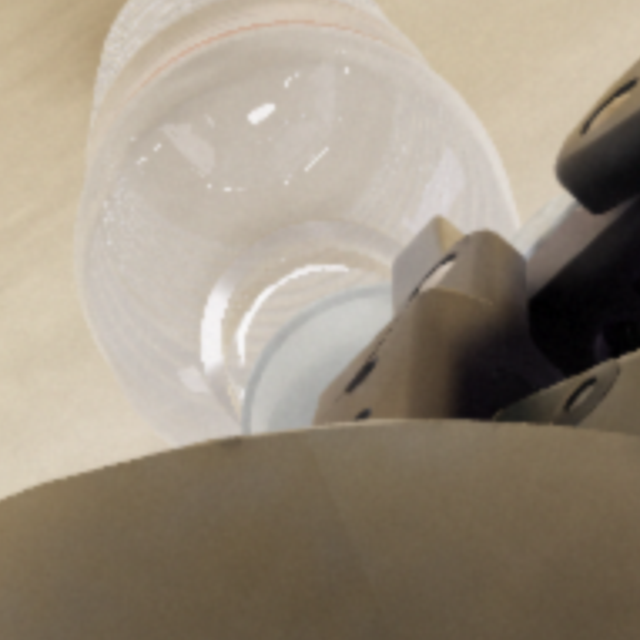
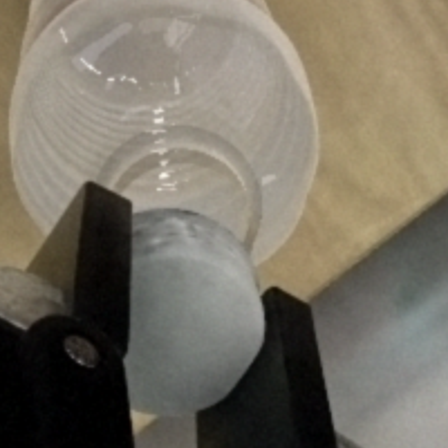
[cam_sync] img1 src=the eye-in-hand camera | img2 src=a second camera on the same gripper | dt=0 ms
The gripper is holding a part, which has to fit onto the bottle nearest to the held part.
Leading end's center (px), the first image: (379, 413)
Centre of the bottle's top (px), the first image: (327, 349)
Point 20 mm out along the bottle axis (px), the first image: (344, 405)
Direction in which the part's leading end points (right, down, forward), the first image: [-0.09, -0.42, 0.90]
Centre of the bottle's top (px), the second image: (177, 217)
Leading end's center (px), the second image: (162, 300)
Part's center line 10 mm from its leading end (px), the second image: (170, 330)
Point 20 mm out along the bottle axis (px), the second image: (186, 265)
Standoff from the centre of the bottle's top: 34.9 mm
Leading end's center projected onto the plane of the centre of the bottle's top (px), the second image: (151, 211)
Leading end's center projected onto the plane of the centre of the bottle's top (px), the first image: (344, 314)
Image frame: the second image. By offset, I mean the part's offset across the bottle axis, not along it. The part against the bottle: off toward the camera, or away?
toward the camera
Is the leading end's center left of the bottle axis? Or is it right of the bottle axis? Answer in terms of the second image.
Left
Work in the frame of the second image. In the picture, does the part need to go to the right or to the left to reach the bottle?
It needs to go to the right.
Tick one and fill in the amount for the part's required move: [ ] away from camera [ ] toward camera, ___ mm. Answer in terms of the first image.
Away from camera, 3.5 mm
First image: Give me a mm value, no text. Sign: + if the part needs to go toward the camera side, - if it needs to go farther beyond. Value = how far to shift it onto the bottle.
-3.5
